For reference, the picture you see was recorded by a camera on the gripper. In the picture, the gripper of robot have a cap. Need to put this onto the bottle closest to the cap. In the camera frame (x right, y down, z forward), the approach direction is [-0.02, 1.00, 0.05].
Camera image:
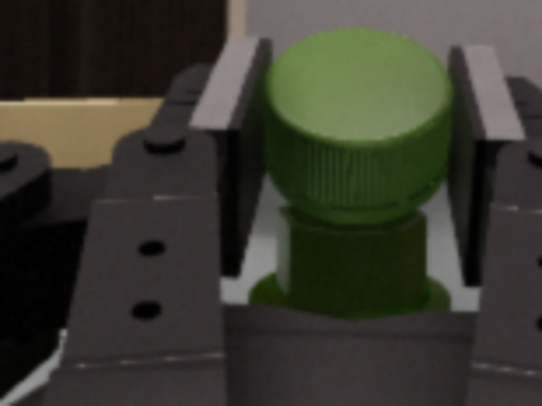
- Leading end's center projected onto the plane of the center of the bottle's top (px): (355, 212)
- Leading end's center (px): (356, 154)
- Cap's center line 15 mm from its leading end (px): (358, 84)
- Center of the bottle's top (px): (352, 212)

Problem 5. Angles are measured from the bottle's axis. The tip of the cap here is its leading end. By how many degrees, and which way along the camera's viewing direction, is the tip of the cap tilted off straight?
31° away from the camera
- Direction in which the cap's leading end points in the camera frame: [-0.03, 0.83, 0.55]
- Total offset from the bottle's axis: 0.6 mm
